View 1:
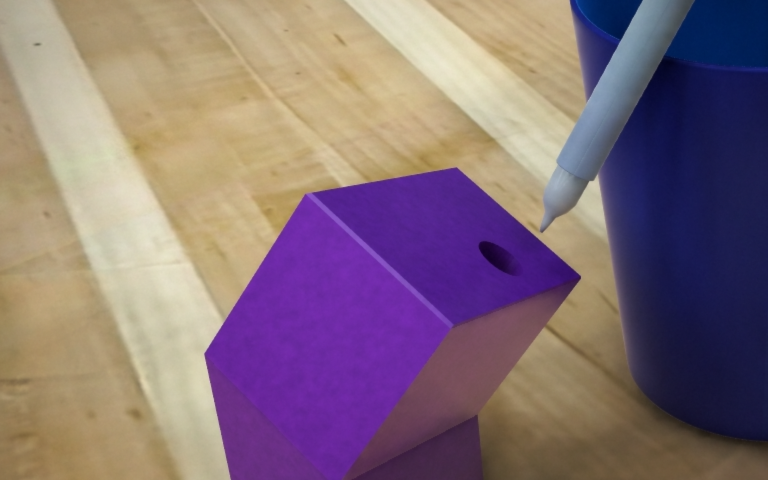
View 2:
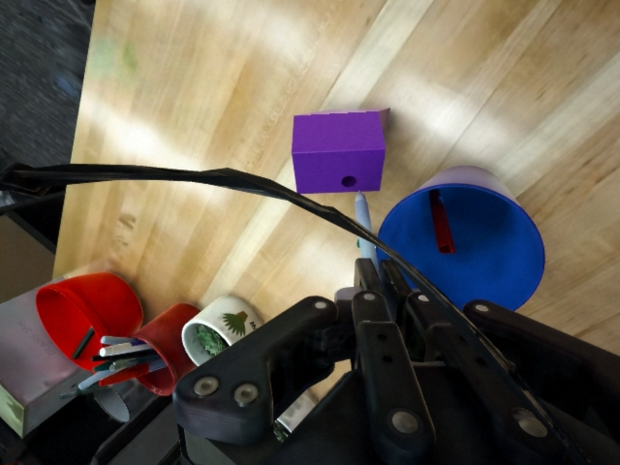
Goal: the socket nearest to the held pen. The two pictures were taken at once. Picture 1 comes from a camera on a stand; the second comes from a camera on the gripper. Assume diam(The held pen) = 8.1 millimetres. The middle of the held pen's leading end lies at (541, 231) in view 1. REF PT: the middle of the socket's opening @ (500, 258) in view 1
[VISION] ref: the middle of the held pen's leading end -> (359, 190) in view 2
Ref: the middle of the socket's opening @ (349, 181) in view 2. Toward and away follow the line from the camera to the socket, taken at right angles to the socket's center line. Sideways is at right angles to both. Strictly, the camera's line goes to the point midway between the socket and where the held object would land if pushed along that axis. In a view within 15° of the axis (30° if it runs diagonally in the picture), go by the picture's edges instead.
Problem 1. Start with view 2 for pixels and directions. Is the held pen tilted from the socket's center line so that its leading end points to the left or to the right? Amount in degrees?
1° left

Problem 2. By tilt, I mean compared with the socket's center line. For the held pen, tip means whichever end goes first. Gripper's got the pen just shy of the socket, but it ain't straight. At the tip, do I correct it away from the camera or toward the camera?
Toward

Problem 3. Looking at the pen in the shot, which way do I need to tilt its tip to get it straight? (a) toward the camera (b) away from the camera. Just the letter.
a

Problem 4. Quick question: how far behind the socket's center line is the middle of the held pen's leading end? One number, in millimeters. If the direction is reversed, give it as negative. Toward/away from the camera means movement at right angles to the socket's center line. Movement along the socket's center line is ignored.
2.3

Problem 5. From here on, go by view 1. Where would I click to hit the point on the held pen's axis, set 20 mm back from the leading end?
(590, 142)

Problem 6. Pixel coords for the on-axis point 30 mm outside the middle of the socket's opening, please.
(590, 134)

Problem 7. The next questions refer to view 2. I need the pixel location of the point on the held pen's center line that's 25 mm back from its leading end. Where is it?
(363, 216)

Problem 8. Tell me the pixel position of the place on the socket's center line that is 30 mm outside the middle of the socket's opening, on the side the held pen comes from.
(352, 216)

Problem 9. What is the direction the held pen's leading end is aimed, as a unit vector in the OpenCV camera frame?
[0.02, -0.71, 0.71]

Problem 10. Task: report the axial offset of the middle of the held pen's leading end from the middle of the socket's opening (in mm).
7.0

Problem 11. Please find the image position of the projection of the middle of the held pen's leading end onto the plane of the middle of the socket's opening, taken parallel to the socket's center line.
(358, 183)

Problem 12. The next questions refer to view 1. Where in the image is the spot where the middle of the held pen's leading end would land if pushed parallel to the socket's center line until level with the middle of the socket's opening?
(520, 259)
